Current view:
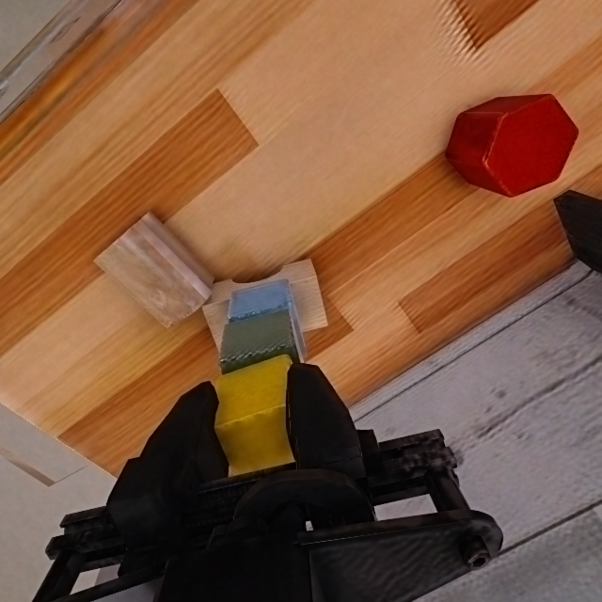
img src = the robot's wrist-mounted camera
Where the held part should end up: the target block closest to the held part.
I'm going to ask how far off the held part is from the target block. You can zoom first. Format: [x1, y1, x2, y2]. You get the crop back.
[160, 300, 340, 480]
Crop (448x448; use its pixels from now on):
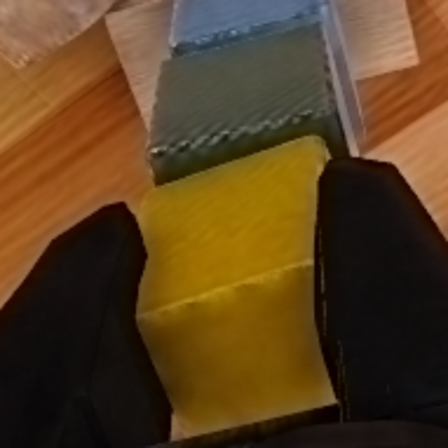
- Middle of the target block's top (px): (265, 208)
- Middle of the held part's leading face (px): (266, 232)
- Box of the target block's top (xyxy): [141, 105, 380, 302]
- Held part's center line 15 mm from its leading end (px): (265, 299)
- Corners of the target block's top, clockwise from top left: (141, 154), (337, 105), (380, 257), (199, 302)
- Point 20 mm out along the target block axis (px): (268, 298)
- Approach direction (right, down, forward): [-0.10, -0.43, 0.90]
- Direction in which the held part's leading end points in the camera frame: [-0.07, -0.42, 0.91]
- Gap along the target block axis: 1 mm
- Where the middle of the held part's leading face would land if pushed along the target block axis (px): (266, 227)
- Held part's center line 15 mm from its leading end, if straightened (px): (268, 300)

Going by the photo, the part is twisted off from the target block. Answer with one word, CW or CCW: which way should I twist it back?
CW

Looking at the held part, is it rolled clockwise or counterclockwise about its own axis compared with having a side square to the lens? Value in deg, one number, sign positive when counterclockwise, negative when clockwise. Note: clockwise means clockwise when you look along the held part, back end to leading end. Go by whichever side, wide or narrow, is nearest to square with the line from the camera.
22

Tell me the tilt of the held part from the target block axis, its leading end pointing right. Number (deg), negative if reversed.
1

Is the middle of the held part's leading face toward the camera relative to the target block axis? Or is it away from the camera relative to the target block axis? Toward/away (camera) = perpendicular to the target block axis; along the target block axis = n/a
Away

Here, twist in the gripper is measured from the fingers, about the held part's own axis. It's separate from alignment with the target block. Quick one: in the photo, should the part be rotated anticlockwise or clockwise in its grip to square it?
It should be rotated clockwise in its grip.

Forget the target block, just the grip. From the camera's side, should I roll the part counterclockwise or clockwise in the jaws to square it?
clockwise

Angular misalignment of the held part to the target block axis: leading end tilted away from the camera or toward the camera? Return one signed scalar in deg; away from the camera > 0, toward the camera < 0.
1
